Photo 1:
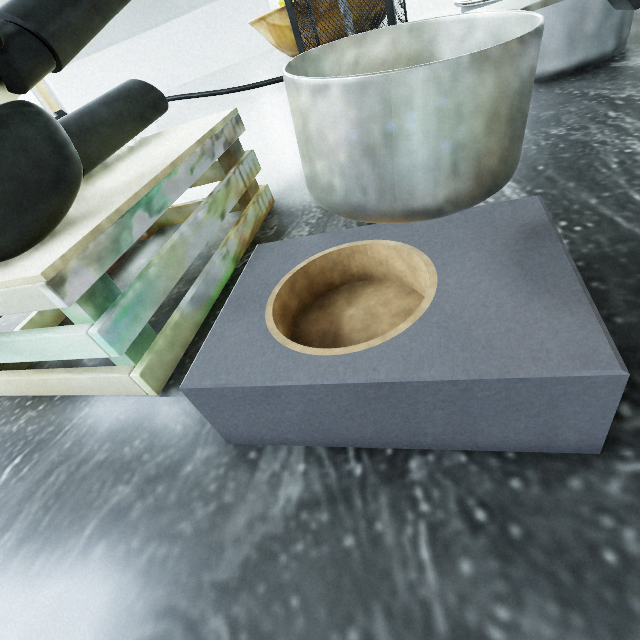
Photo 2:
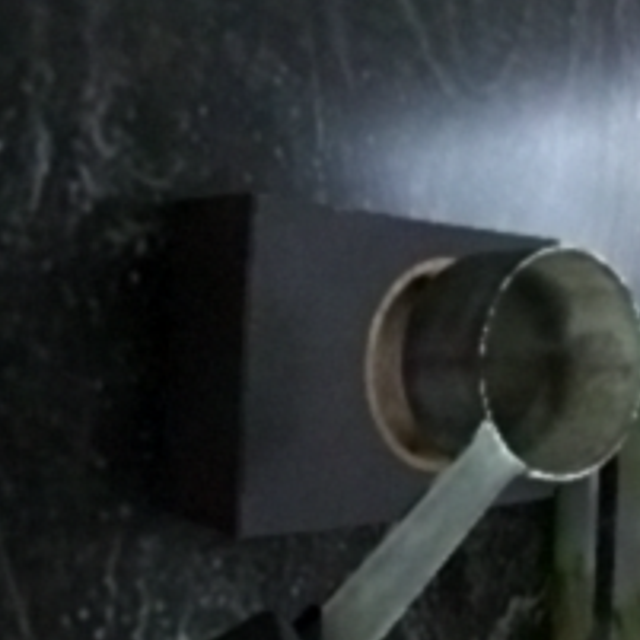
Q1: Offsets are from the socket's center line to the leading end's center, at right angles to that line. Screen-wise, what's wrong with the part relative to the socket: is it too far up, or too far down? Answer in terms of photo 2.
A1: It's too far up on the screen.
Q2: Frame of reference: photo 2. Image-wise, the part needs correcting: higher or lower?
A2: Lower
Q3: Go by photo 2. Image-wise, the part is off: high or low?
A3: High
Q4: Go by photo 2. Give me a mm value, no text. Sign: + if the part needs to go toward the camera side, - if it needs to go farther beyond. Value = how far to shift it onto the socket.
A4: -21.2
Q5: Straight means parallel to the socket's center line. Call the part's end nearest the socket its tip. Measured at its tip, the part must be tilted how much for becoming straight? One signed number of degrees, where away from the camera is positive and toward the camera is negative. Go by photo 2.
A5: -7°
